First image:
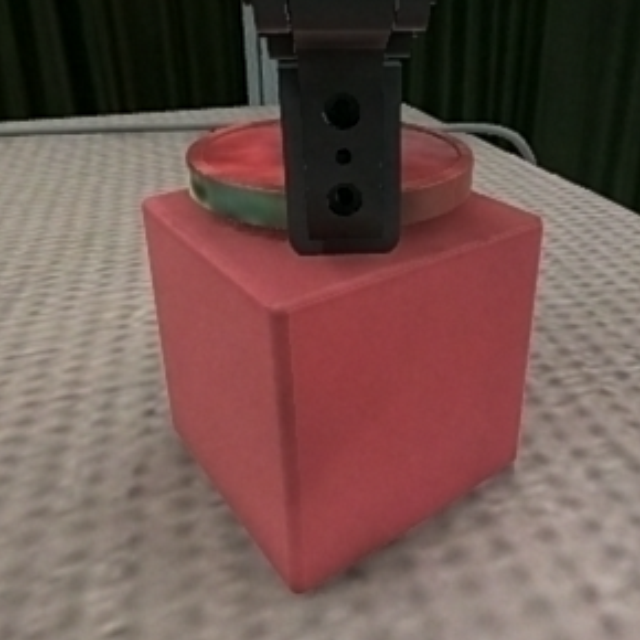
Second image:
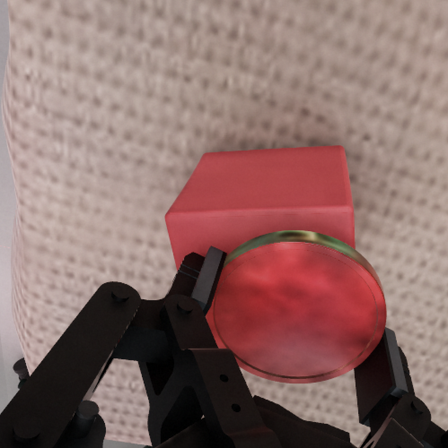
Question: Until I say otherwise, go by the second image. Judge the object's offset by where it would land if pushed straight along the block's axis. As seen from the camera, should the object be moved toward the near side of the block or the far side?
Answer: near
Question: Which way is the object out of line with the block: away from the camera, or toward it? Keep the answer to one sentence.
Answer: It is out of line away from the camera.
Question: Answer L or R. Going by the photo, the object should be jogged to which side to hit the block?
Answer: L
